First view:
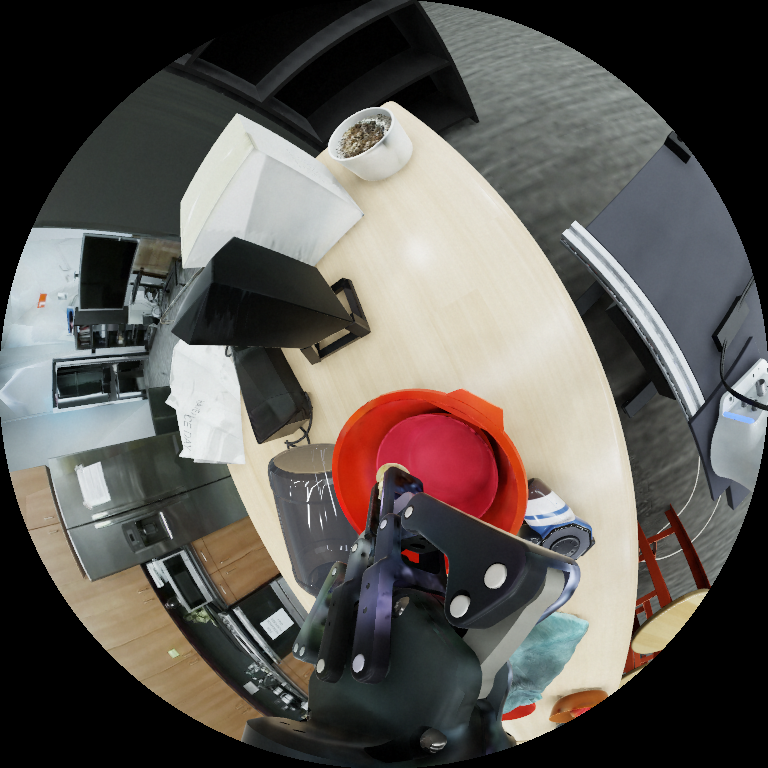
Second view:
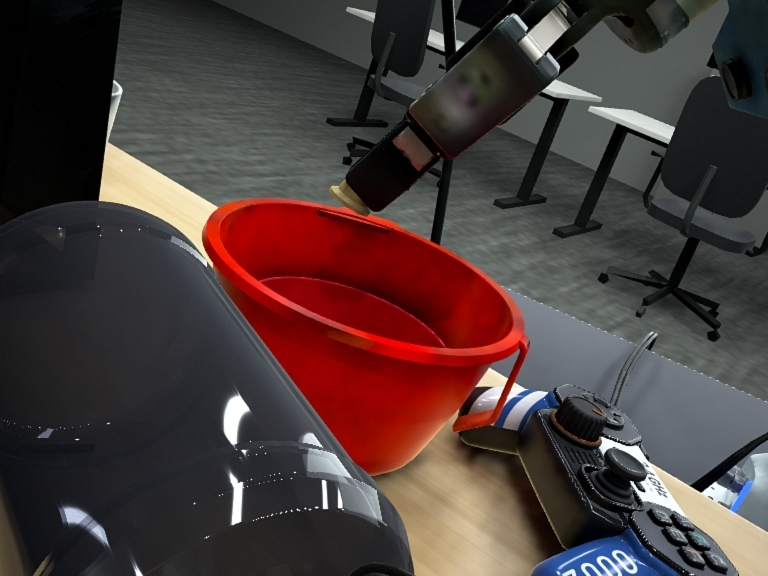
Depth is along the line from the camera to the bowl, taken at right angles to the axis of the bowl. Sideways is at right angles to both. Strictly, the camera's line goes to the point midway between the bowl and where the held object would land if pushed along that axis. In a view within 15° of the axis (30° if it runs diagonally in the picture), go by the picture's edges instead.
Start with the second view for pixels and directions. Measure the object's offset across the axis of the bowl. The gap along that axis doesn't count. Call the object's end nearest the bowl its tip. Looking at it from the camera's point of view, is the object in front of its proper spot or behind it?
behind

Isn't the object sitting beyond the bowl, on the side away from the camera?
Yes

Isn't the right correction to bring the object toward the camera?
Yes

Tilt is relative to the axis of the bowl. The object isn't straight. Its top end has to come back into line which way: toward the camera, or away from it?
toward

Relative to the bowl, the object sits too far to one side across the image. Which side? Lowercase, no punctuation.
left

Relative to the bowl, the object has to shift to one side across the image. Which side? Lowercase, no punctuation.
right

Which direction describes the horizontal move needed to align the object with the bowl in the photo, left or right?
Right

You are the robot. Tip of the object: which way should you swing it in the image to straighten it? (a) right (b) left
a

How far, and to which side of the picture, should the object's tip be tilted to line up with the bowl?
15° to the right

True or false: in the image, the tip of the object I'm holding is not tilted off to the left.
False
